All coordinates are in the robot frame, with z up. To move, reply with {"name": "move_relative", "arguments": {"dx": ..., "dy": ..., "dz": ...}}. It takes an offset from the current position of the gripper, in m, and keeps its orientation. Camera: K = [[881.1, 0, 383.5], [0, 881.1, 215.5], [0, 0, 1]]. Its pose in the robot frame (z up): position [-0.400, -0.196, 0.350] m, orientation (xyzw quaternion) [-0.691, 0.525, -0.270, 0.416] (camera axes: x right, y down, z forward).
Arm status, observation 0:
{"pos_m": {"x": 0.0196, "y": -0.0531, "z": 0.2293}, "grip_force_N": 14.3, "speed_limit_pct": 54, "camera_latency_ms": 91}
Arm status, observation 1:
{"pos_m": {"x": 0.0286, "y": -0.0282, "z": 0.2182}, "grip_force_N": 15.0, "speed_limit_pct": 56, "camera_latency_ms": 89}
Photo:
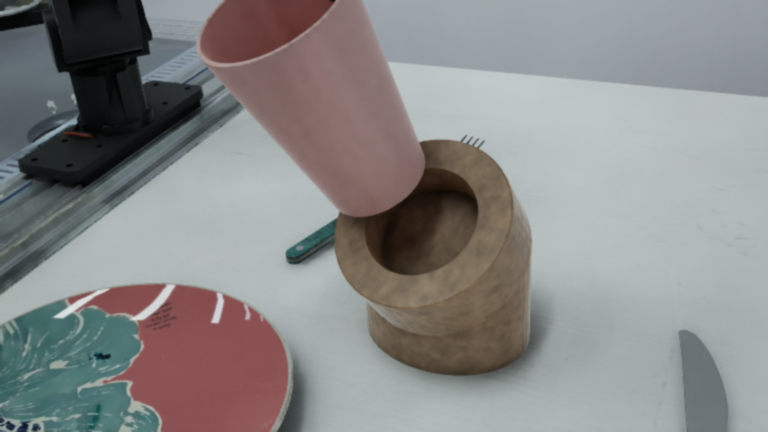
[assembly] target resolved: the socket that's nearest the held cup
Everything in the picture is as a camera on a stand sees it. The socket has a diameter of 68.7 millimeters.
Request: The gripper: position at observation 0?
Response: {"x": 0.0196, "y": -0.0531, "z": 0.2293}
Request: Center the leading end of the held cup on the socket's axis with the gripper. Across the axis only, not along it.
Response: {"name": "move_relative", "arguments": {"dx": -0.0218, "dy": -0.0285, "dz": -0.0080}}
